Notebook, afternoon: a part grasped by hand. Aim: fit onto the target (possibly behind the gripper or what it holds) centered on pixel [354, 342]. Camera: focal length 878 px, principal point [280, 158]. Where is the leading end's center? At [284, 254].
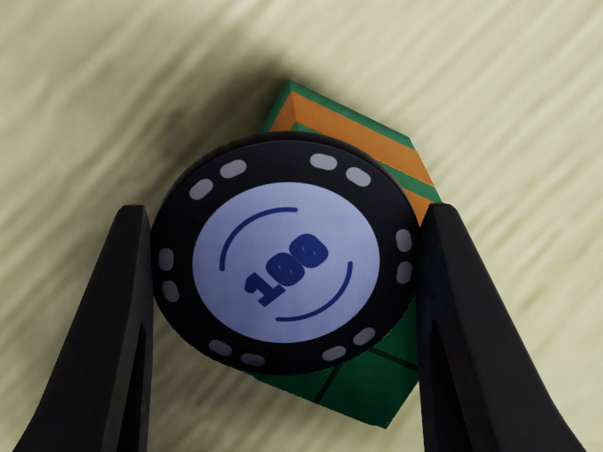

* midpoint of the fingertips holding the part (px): [286, 219]
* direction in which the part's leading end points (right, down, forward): [-0.04, -0.42, 0.91]
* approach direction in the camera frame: [-0.04, -0.38, 0.93]
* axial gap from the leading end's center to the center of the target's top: 1 mm
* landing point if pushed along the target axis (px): [284, 249]

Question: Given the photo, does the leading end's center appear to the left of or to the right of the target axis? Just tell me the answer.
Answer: left

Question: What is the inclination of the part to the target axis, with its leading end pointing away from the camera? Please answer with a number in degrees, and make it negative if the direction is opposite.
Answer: -3

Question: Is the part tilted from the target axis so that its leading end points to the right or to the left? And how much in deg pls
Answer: right, 1 deg

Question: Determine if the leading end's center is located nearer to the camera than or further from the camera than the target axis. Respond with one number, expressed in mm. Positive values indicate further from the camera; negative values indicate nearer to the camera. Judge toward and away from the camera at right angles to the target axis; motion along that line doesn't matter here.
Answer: -18

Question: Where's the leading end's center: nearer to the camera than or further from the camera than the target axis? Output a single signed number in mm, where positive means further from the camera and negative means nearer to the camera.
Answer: -18
